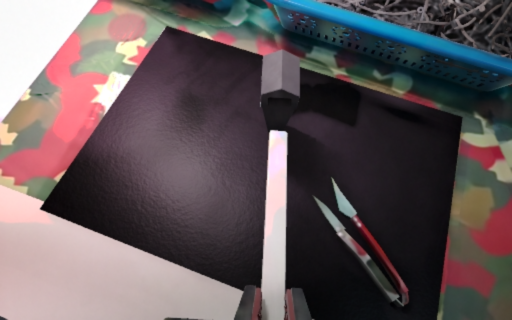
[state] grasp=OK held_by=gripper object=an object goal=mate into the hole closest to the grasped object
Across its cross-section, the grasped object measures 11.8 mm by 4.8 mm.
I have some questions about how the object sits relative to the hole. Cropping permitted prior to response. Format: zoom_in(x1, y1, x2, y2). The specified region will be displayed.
zoom_in(230, 70, 350, 190)
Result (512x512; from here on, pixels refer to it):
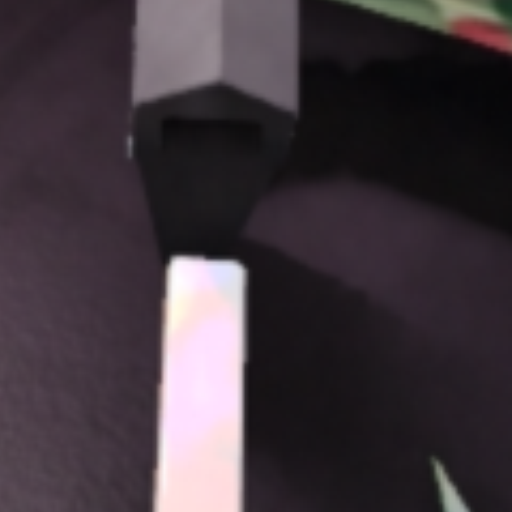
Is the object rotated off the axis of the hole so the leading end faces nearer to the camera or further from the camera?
further
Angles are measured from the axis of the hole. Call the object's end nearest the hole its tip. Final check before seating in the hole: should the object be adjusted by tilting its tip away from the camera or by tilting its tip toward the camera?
It should be adjusted by tilting its tip 9° toward the camera.
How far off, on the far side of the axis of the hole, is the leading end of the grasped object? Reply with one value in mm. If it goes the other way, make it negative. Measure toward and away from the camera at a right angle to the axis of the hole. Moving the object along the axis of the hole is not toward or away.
4.8
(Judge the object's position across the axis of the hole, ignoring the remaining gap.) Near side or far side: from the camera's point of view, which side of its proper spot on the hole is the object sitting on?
Far side
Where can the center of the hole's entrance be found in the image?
[211, 136]
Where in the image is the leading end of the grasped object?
[206, 266]
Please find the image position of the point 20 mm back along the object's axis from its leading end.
[202, 371]
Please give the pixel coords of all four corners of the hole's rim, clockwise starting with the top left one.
[161, 116], [266, 122], [260, 156], [157, 150]
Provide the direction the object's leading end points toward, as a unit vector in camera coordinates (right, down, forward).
[0.06, -0.82, 0.57]
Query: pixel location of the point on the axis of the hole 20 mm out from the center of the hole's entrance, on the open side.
[208, 245]
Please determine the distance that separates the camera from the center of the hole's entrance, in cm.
25.1 cm
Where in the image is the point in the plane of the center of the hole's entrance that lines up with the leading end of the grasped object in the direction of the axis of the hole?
[208, 153]
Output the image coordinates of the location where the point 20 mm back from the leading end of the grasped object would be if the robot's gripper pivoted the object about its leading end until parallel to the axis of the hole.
[203, 382]
